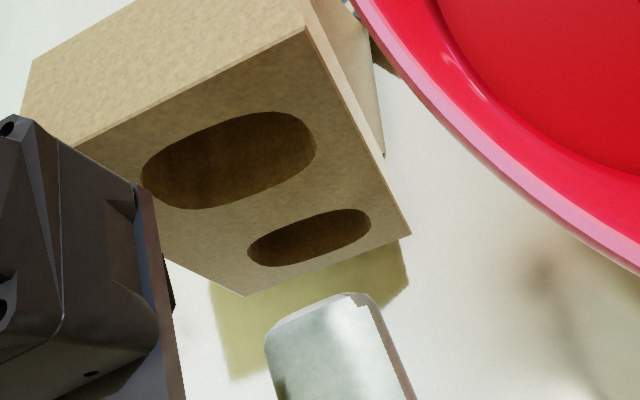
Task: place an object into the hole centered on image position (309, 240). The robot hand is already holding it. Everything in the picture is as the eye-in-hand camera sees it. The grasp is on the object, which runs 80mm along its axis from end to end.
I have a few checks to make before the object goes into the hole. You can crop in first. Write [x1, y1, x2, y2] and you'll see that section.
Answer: [140, 100, 440, 400]
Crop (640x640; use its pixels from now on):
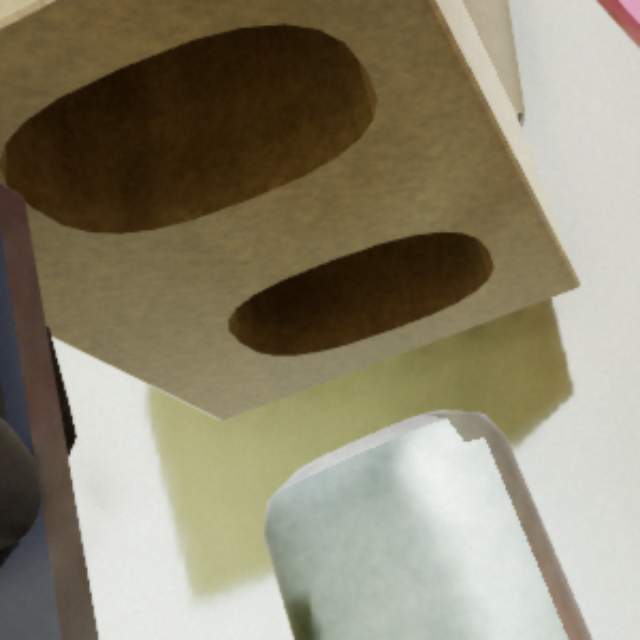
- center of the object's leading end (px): (372, 445)
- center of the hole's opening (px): (362, 298)
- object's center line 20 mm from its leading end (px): (411, 556)
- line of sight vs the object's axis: 79 deg
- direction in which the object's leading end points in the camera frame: [-0.35, -0.84, 0.41]
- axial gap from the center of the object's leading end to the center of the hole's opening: 18.8 mm
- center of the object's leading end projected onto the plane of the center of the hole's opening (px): (351, 351)
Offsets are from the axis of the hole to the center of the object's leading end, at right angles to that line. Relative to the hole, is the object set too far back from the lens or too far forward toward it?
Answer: Too far back from the lens, 20.2 mm.
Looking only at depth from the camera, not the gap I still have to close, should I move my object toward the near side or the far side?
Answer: Toward the near side.
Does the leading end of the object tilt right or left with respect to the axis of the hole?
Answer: left
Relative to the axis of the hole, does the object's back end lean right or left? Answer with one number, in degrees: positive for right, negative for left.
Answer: 8
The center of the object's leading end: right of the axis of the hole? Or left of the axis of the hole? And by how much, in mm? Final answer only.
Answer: 3.9 mm left
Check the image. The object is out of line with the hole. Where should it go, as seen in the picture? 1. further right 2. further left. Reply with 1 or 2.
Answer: 1
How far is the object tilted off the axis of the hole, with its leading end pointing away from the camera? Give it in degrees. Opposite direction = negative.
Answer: -8
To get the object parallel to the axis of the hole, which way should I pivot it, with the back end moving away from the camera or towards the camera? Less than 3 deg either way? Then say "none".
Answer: towards
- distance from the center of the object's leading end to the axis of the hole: 20.6 mm
